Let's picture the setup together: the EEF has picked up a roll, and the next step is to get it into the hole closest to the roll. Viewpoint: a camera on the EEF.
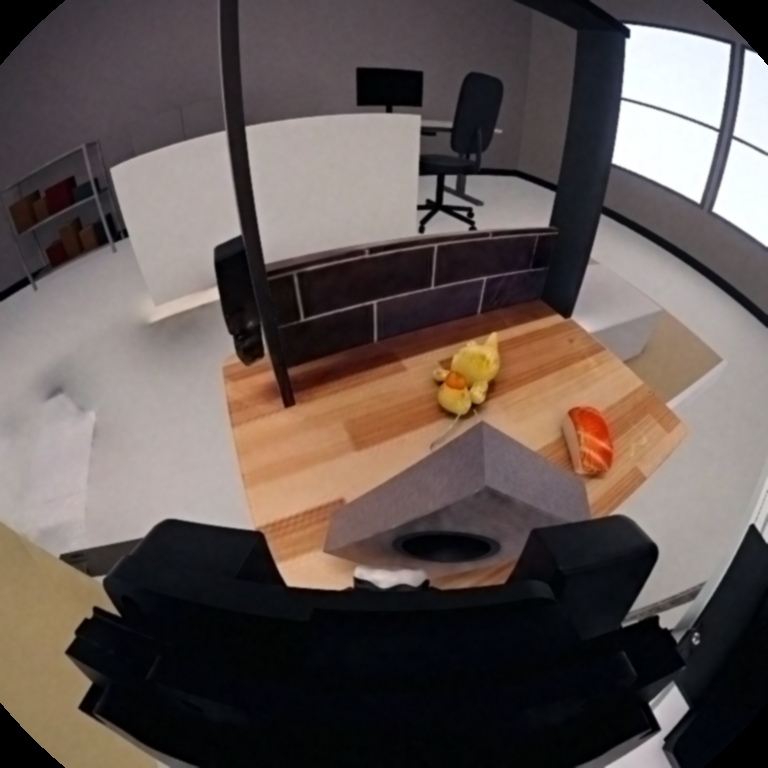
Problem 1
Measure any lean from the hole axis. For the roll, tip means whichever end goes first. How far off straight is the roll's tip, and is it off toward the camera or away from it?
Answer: 16°, toward the camera

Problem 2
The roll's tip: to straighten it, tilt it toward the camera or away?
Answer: Away, by 16°.
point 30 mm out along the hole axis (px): (440, 617)
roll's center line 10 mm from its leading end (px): (390, 587)
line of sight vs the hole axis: 73°

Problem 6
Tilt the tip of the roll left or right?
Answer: Right

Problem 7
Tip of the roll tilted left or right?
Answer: Left
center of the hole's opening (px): (446, 549)
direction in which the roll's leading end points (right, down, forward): [0.04, -0.88, 0.47]
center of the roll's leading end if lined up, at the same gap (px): (445, 563)
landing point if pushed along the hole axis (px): (393, 552)

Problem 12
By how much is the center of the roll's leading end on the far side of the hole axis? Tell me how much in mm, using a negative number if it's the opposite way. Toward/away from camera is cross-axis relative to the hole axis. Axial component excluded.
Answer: 12

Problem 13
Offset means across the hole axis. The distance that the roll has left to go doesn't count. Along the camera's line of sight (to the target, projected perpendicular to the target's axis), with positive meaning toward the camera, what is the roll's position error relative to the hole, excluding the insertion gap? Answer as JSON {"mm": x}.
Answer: {"mm": -12}
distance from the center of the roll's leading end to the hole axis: 26 mm
